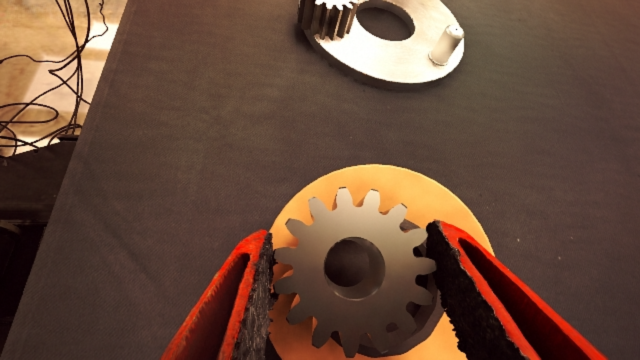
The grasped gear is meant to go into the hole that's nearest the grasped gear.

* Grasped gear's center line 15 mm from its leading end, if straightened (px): (345, 266)

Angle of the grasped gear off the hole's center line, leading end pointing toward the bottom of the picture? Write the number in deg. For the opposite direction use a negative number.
1

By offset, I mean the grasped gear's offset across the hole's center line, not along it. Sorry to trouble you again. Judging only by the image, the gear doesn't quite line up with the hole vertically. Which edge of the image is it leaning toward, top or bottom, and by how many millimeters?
Top, 6.9 mm

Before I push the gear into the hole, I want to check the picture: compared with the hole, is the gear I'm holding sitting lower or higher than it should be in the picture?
higher
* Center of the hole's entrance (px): (375, 281)

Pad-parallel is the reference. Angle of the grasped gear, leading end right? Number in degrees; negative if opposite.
-1
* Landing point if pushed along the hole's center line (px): (346, 261)

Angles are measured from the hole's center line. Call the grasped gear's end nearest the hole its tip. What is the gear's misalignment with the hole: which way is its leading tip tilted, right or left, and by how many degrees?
Left, 5 degrees

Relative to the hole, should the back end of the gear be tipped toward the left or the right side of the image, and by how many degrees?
Toward the left side, 5 degrees

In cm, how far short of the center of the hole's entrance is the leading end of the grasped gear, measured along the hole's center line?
Unclear when looking along the axis: about 0.20 to 1.50 cm. A look from the side would settle it.
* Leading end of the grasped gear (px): (345, 262)
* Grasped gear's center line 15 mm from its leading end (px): (350, 265)
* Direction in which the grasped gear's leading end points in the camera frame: [-0.01, 0.20, 0.98]
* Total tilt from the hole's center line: 5°
